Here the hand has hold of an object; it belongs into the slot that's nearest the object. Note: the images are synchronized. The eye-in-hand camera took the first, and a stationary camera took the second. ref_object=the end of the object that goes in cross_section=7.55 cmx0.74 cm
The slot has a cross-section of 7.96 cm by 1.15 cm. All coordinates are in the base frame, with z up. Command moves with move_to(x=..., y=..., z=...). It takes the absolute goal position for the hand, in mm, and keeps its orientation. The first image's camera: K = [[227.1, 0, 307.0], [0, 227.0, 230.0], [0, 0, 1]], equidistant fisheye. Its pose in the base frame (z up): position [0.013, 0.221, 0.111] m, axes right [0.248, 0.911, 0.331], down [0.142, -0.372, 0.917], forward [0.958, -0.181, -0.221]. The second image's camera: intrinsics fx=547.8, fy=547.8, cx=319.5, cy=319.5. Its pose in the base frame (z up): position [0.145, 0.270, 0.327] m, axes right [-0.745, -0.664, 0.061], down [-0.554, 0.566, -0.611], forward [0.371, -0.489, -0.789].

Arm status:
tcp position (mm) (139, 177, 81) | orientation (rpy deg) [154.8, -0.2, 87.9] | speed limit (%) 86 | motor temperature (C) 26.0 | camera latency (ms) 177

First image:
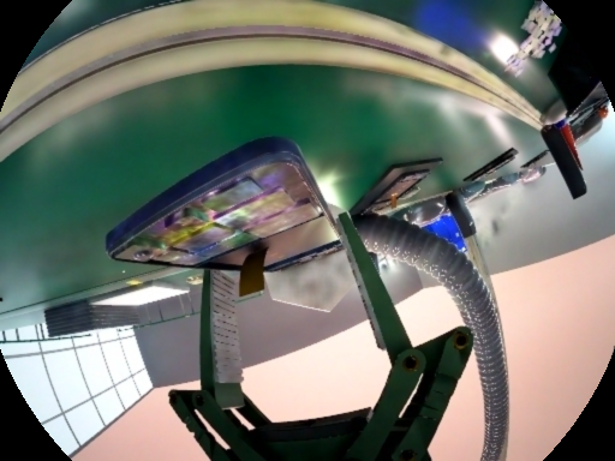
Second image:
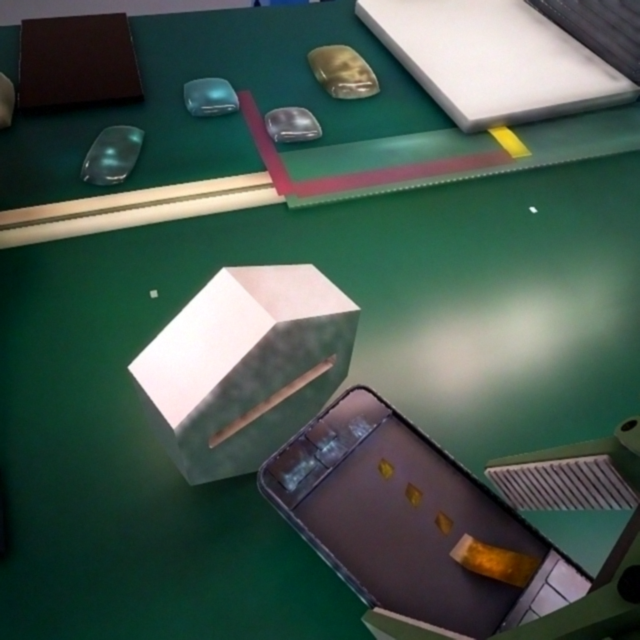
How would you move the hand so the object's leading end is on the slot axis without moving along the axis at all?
move_to(x=139, y=179, z=79)

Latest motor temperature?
26.0 C
